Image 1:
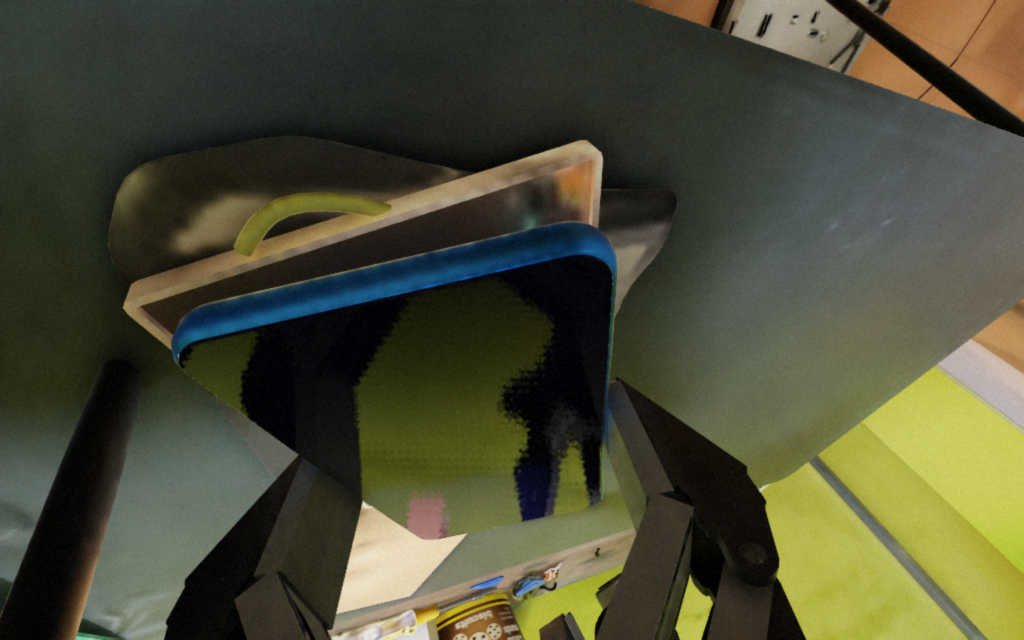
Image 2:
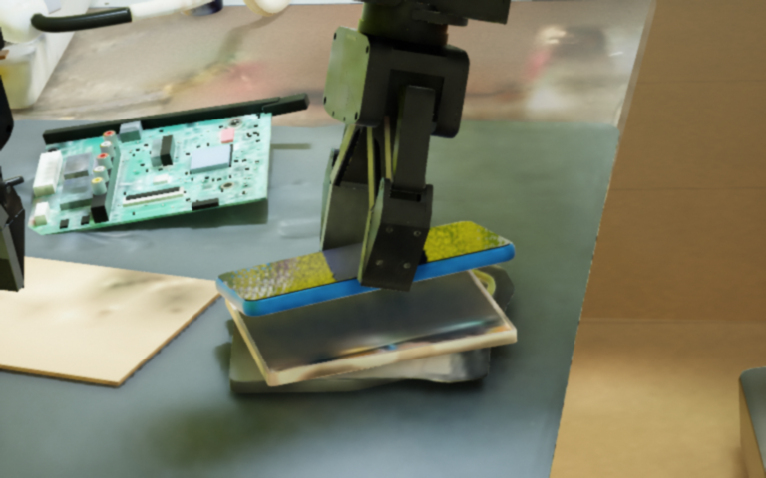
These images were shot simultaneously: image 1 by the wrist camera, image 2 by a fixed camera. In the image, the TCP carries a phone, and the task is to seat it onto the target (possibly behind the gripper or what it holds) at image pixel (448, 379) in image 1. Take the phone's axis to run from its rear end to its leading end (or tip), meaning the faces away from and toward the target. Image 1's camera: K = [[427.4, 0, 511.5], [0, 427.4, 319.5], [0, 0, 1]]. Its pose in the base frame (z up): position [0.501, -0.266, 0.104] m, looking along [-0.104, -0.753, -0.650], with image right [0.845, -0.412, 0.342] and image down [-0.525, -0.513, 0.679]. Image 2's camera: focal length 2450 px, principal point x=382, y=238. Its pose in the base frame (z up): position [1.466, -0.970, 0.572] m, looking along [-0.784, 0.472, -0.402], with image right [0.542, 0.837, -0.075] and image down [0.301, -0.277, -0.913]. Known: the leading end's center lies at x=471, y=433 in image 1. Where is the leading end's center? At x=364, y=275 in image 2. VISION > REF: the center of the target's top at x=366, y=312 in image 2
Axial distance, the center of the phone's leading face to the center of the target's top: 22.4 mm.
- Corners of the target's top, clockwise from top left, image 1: x=133, y=303, x=592, y=155, x=590, y=413, x=368, y=503
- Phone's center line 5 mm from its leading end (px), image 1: x=473, y=449
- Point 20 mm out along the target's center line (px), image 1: x=464, y=429
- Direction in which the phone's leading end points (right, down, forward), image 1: [-0.15, -0.76, 0.64]
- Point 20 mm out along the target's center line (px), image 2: x=364, y=278
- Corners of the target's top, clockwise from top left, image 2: x=228, y=294, x=454, y=254, x=512, y=331, x=271, y=376
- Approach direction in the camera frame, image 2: [0.07, 0.91, 0.40]
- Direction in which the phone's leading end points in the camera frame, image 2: [0.16, 0.96, 0.22]
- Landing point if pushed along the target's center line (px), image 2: x=367, y=313
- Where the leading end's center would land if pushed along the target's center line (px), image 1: x=453, y=377
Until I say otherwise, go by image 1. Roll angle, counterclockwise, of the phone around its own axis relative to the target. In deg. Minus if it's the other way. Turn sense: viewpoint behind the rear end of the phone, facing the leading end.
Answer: 1
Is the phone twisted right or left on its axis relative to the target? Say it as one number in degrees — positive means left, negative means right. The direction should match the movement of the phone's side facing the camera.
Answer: 1
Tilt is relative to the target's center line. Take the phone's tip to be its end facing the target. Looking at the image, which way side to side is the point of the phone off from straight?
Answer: Right
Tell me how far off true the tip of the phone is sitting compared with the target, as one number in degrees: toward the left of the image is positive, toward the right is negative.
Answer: -12°
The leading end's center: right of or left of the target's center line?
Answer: Right
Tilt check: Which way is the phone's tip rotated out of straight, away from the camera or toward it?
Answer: The tip is rotated 3° toward the camera.
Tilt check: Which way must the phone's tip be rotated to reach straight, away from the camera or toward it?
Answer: The tip must be rotated 3° away from the camera.
